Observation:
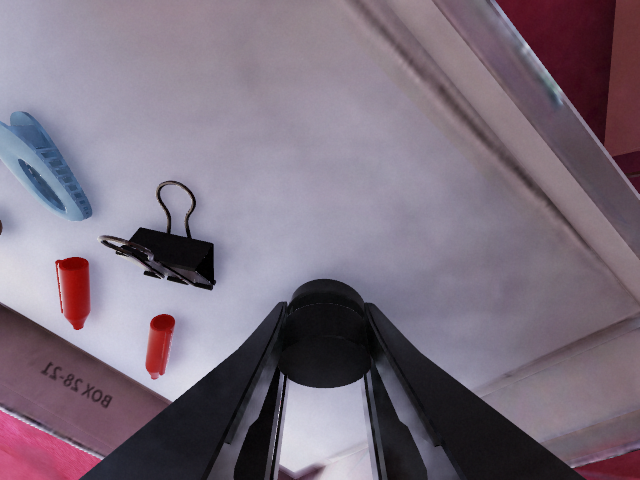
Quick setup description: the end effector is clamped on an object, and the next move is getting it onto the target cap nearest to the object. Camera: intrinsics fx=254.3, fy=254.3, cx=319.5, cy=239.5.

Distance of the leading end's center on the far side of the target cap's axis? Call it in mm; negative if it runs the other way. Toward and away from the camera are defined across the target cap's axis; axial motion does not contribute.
+0.3

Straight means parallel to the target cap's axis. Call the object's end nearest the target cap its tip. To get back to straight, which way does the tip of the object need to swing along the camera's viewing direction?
Away from the camera

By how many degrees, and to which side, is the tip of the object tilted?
8° to the left

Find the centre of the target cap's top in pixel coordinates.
[325, 323]

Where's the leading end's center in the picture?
[324, 331]

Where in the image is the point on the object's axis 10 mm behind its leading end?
[324, 356]

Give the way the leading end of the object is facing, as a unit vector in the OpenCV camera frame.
[0.00, -0.56, 0.83]

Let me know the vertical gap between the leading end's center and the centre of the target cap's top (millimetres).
3.9 mm

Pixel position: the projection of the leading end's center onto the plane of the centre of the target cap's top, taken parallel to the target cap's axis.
[325, 323]

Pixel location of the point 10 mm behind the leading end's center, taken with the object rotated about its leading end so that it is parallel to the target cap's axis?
[320, 353]
